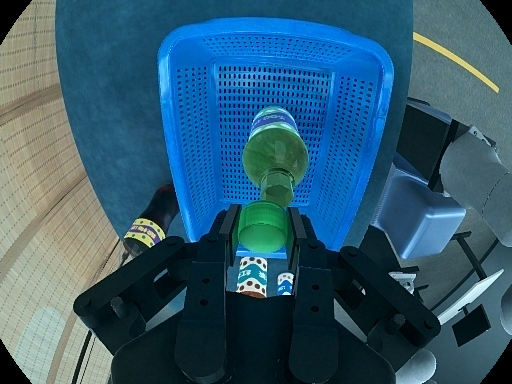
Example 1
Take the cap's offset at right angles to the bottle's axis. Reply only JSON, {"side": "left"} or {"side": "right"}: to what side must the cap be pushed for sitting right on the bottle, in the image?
{"side": "right"}
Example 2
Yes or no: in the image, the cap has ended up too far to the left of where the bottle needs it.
Yes
